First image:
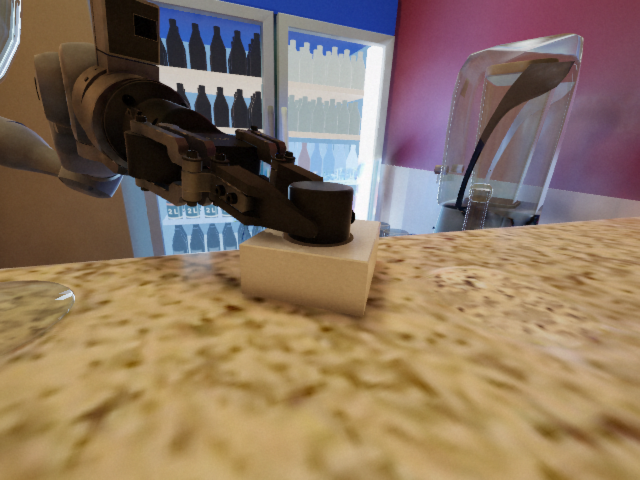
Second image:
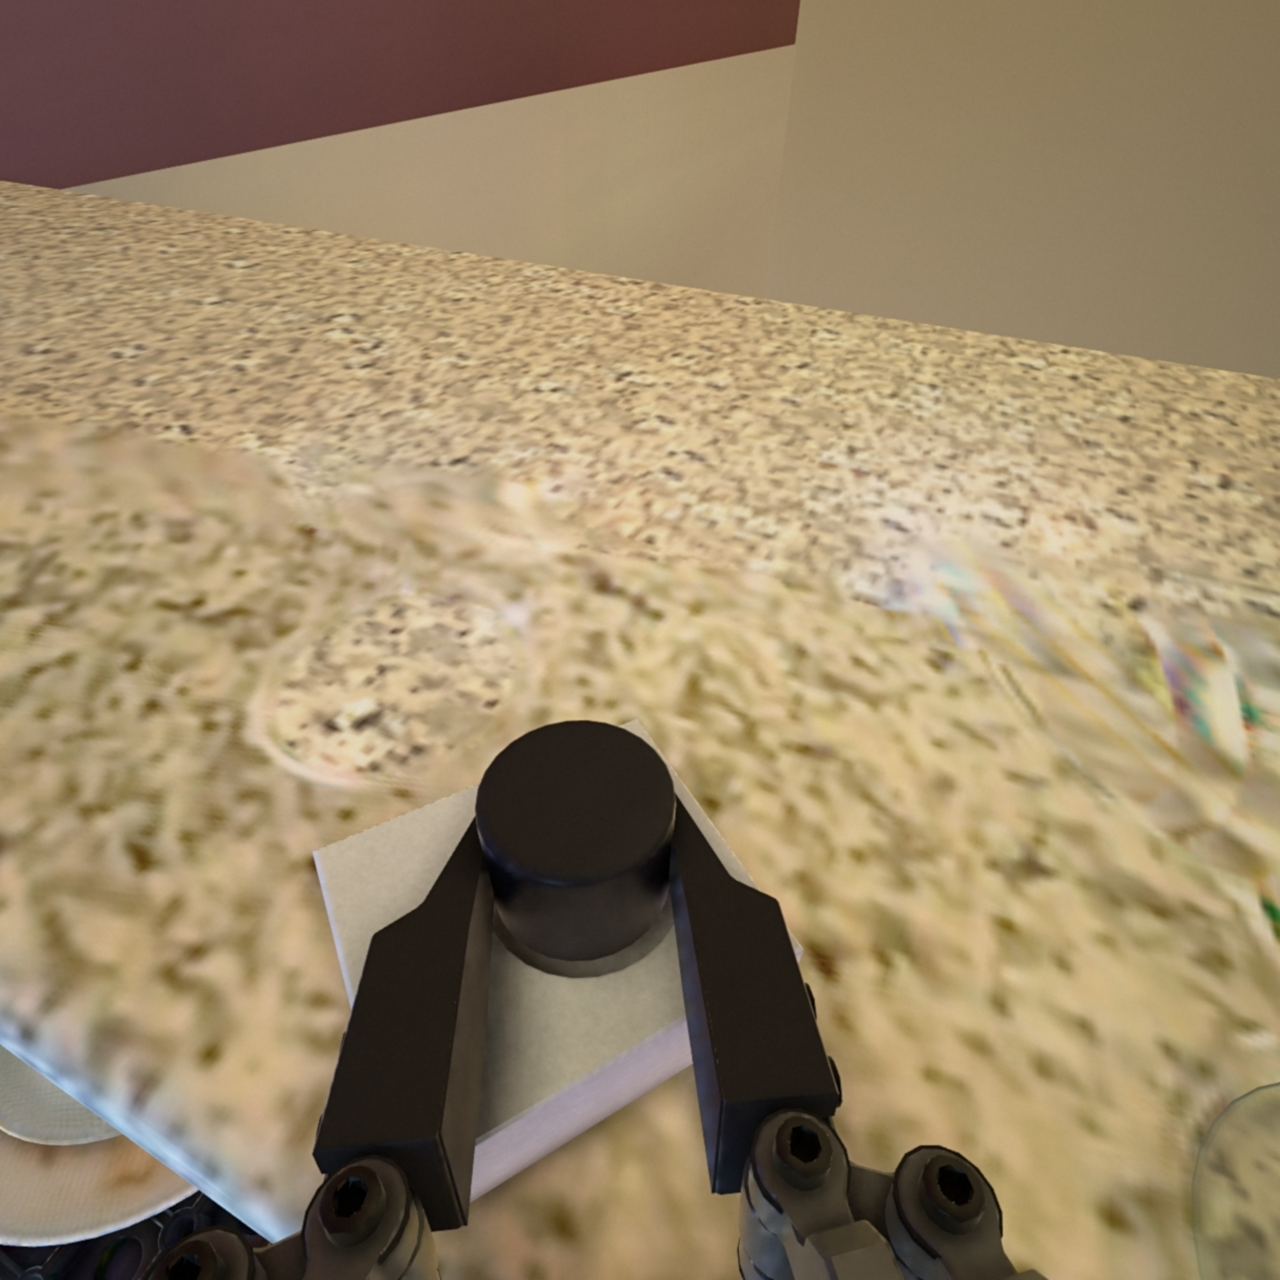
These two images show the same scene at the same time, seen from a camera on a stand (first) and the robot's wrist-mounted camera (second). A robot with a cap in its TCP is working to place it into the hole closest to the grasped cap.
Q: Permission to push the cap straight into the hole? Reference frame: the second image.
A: Yes. It's lined up and straight, so push it straight in.
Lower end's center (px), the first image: (318, 233)
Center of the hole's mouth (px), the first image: (318, 234)
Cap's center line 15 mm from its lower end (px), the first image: (320, 204)
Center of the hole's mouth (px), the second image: (584, 875)
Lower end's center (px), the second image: (581, 873)
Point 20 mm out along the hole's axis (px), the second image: (579, 809)
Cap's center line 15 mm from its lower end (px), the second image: (578, 824)
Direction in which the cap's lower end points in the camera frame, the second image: [-0.01, 0.75, 0.66]
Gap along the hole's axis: 1 mm
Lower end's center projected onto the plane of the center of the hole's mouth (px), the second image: (582, 875)
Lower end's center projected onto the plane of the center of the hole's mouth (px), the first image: (318, 234)
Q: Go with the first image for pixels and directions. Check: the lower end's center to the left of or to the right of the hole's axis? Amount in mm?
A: 0 mm
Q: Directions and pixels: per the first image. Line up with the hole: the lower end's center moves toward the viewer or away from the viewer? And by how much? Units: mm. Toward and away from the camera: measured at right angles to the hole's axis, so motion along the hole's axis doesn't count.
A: 0 mm
